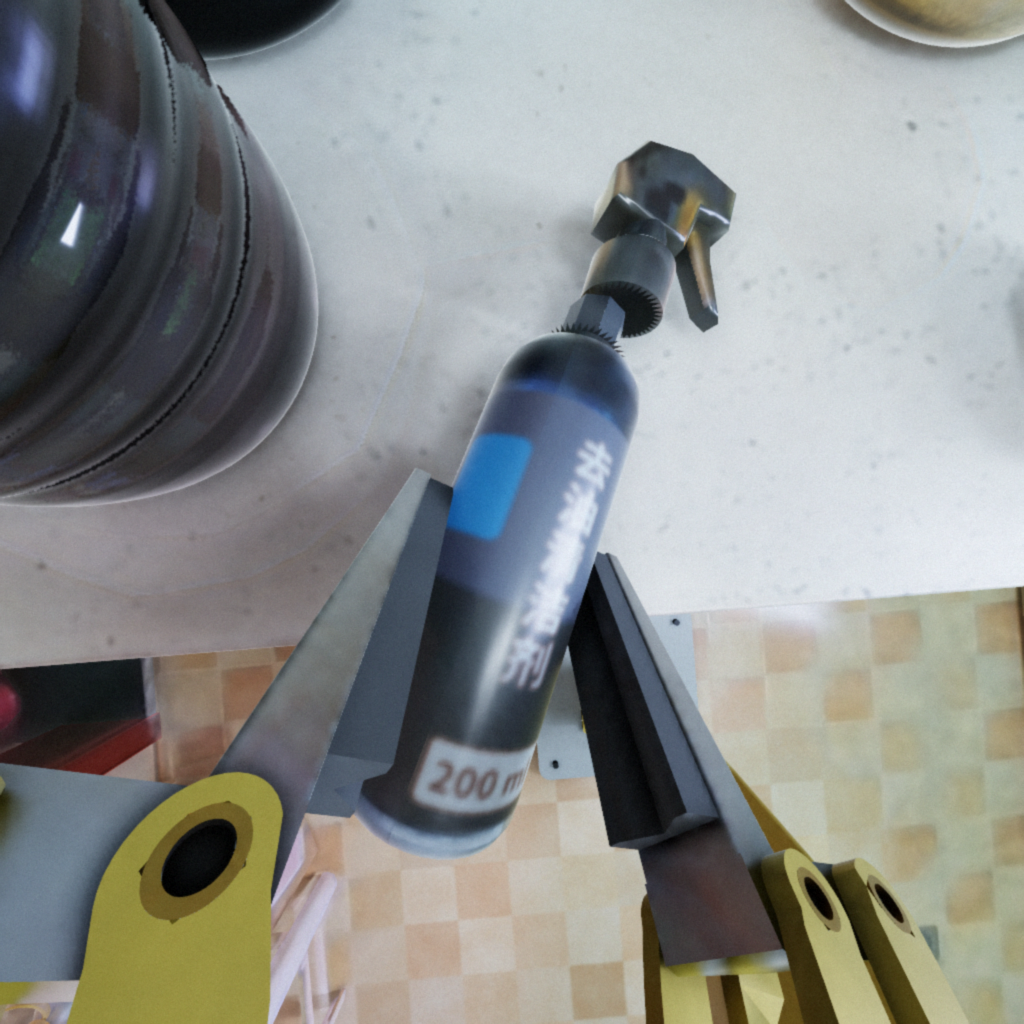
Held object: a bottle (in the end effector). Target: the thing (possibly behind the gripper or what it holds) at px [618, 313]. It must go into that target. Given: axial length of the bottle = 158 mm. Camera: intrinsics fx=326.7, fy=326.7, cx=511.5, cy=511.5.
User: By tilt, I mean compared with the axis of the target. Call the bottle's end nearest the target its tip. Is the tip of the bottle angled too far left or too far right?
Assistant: Too far right

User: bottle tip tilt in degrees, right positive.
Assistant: 3

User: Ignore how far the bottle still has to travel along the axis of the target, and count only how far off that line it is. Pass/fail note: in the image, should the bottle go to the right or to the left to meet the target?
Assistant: To the right

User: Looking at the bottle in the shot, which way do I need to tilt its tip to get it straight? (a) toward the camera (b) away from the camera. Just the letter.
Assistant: a

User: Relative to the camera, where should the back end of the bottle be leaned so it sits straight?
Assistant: Away from the camera

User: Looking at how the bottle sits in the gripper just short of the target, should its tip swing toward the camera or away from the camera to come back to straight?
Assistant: Its tip should swing 10° toward the camera.
